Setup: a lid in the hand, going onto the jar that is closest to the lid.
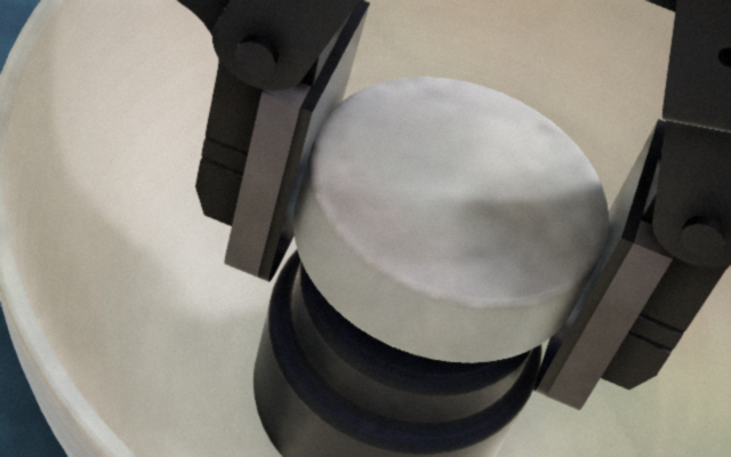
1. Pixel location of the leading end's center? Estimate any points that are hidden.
(438, 245)
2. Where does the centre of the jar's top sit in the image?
(427, 277)
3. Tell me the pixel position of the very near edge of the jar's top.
(387, 376)
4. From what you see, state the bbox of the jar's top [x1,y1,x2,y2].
[304, 177, 546, 387]
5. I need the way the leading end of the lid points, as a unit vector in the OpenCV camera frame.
[-0.23, 0.65, 0.72]
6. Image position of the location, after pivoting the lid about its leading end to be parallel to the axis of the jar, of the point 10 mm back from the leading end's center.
(455, 201)
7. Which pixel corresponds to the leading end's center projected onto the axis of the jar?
(436, 254)
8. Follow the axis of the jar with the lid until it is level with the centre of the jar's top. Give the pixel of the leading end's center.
(428, 268)
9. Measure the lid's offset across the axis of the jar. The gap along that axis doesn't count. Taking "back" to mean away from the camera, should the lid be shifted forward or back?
forward
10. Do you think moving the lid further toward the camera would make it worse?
No
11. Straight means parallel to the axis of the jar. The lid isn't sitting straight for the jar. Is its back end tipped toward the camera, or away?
Away
